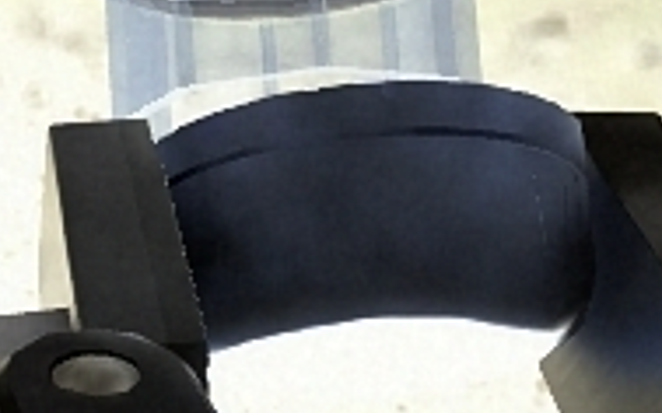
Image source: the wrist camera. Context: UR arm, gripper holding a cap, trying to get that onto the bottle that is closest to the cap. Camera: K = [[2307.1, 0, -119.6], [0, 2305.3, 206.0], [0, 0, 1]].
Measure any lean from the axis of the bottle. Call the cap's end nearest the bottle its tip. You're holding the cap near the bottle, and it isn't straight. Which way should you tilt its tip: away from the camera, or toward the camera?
toward

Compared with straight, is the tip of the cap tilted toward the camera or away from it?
The tip is tilted 4° away from the camera.

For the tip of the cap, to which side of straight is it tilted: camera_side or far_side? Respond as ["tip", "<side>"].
["tip", "far_side"]

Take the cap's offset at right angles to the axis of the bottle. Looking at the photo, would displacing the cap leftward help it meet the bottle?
Yes

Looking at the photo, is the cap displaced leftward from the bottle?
No

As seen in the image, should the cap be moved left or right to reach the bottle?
Left
